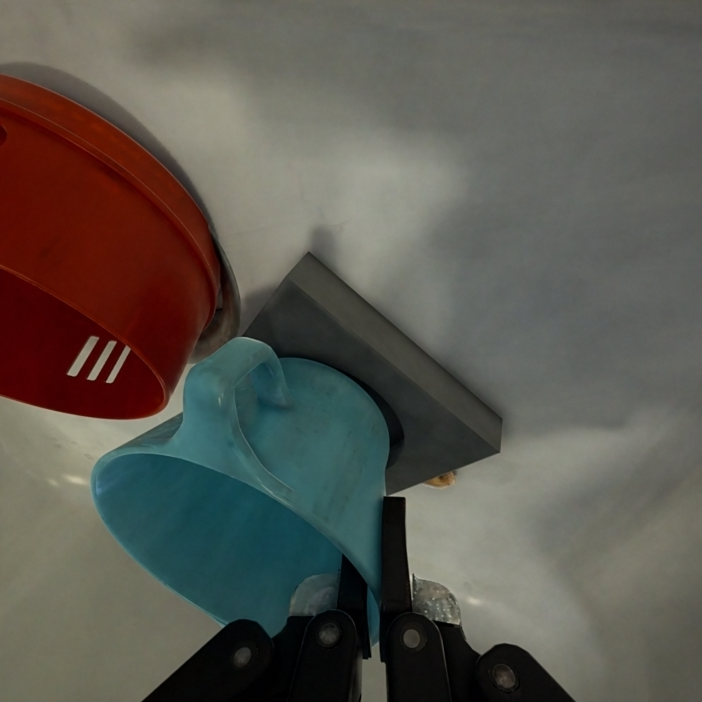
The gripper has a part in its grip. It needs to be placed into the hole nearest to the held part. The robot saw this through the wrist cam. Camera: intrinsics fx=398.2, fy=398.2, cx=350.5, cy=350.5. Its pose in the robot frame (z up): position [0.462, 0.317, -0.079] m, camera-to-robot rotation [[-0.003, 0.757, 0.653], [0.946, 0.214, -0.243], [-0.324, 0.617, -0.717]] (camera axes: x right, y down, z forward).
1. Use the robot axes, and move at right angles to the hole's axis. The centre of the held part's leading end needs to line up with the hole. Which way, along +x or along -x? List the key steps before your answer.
Move right ≈ 4.4 mm, along [0.34, 0.94, 0.00]
Move farther from the camera ≈ 4.5 mm, along [0.94, -0.34, 0.00]
x: 4.4 × 0.34 + 4.5 × 0.94 = 5.7 mm
So: +x

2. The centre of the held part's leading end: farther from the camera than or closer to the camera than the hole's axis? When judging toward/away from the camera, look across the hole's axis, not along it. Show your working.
Leading end at [313, 420], hole at [323, 423]
Gap along the axis ≈ 4.3 mm
Pushed straight in, it lands at [317, 413]
Its miss has a component of 6.0 px closer to the camera
Scale that way ≈ 1.33 px/mm
Offset = 6.0 / 1.33 = 4.5 mm
So: Closer

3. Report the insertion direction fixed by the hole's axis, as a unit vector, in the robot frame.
[0.00, 0.00, -1.00]

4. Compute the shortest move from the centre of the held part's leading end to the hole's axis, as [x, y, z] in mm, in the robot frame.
[5.7, 2.6, 0.0]

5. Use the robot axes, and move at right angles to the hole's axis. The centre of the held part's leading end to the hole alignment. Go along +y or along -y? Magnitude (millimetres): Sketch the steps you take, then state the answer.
Move right ≈ 4.4 mm, along [0.34, 0.94, 0.00]
Move farther from the camera ≈ 4.5 mm, along [0.94, -0.34, 0.00]
y: 4.4 × 0.94 + 4.5 × -0.34 = 2.6 mm
So: +y, 2.6 mm

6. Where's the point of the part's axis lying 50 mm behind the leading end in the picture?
[254, 522]

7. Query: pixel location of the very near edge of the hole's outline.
[350, 373]

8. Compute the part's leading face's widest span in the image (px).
156 px

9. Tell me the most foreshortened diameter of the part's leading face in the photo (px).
103 px

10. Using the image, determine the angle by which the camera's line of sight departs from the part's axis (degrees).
50 deg

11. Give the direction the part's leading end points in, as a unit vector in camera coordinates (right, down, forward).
[0.32, -0.54, 0.78]

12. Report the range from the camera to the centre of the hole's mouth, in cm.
18.0 cm

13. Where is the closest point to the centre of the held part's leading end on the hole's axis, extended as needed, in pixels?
[320, 430]
